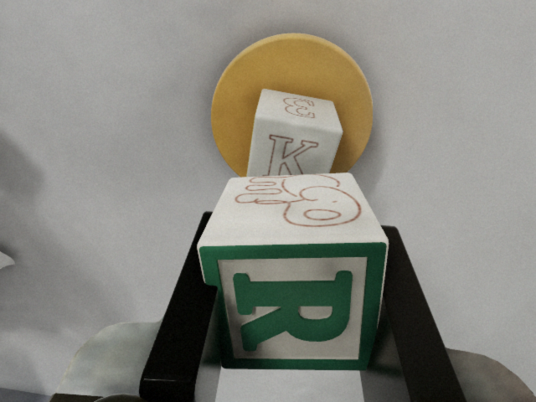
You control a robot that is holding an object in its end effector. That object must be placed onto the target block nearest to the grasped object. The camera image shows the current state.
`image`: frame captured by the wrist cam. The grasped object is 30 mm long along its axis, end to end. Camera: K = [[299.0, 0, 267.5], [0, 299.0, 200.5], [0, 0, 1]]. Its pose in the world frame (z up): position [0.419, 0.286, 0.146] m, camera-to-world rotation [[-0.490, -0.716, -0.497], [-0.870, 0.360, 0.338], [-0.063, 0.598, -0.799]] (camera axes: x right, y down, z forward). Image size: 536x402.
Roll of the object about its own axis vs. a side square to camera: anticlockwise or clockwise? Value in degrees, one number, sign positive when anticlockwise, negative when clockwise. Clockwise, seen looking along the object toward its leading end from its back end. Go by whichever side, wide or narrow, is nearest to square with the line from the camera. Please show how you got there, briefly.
Across its leading end, its midline runs from (235, 228) to (349, 225)
Square to the camera, that would run from (235, 227) to (349, 226)
So it's rolled about 1° anticlockwise
Final answer: 1
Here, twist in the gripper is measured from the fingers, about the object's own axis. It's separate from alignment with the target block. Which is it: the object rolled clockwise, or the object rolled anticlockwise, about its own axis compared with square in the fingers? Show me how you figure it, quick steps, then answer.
Across its leading end, its midline runs from (235, 228) to (349, 225)
Square in the fingers, that would run from (235, 222) to (348, 231)
So it's rolled about 7° anticlockwise
Final answer: Anticlockwise
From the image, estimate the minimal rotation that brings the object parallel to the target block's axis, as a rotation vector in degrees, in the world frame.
[-6, -10, 0]
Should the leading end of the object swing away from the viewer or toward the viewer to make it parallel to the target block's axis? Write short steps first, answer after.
Leading end at (291, 227)
30 mm back along its center line: (293, 313)
If it were straight, that would be at (291, 335)
The difference has a component of 18.5 px toward the viewer
At about 3.08 px/mm, that's 18.5 / 3.08 = 6.0 mm
Its back end leans asin(6.0 / 30) = 12° that way, so its leading end points away from the viewer
Final answer: Toward
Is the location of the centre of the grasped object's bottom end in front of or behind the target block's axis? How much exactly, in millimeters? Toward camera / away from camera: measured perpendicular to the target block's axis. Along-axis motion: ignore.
In front, 0.2 mm
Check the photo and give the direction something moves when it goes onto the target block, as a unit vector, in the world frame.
[0.00, 0.00, -1.00]
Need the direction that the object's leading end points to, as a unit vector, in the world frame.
[-0.18, 0.10, -0.98]
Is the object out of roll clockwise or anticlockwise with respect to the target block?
Anticlockwise
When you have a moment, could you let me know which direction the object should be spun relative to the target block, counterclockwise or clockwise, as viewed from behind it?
Clockwise
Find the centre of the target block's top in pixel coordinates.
(290, 162)
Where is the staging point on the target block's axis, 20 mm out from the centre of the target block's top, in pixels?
(290, 194)
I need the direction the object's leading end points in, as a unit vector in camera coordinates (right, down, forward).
[0.06, -0.43, 0.90]
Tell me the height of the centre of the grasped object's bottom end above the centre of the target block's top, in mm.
35.5 mm
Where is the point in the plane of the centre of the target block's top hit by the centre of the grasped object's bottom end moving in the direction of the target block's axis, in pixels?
(291, 161)
